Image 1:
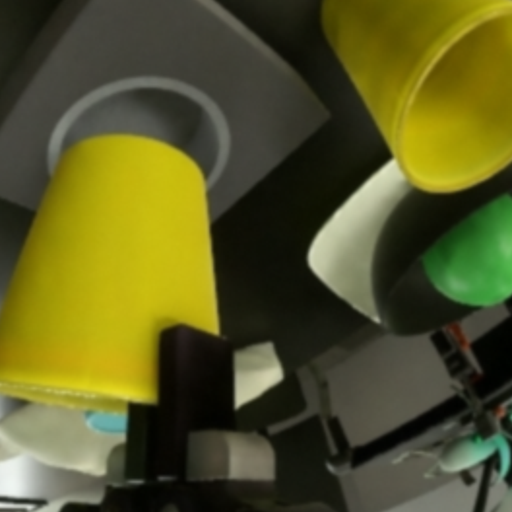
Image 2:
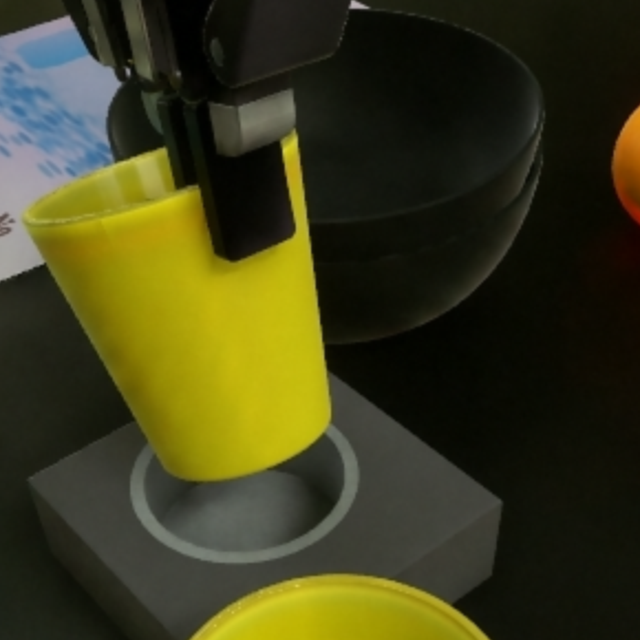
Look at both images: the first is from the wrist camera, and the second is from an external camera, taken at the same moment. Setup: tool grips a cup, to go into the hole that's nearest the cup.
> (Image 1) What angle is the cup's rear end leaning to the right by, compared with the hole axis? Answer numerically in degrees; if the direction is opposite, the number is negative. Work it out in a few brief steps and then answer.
Leading end at (130, 176)
50 mm back along its center line: (112, 307)
If it were straight, that would be at (152, 286)
The difference has a component of 46.5 px to the left
At about 3.16 px/mm, that's 46.5 / 3.16 = 14.7 mm
Its rear end leans asin(14.7 / 50) = 17° that way, so its leading end points to the right
Answer: -17
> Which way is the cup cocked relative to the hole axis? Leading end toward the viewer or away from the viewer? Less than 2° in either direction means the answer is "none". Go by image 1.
toward
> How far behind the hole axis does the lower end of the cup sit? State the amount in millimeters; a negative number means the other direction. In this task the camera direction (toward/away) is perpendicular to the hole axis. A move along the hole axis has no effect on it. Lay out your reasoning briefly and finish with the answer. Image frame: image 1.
Image 1: leading end at (130, 176), hole at (140, 158)
Image 2: leading end at (247, 439), hole at (244, 475)
Let g be the gap along the axis, d the offset away from image 1's camera, and s the offset to the right in image 1
s ≈ -5.2 mm
In image 1 it looks 5.9 mm out along the axis: 0.64 g + 0.77 d + 0.02 s = 5.9
In image 2 it looks 2.3 mm across the axis (right is positive): -0.98 d - 0.18 s = 2.3
Solving: g = 11.1 mm, d = -1.4 mm
Answer: -1.4
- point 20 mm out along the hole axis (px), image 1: (148, 192)
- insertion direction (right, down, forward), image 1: [-0.18, -0.75, 0.63]
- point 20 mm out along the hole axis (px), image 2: (238, 429)
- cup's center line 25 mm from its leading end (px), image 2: (222, 365)
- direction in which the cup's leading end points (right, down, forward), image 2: [0.26, 0.82, 0.51]
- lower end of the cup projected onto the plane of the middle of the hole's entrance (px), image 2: (250, 464)
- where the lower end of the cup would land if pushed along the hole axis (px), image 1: (126, 158)
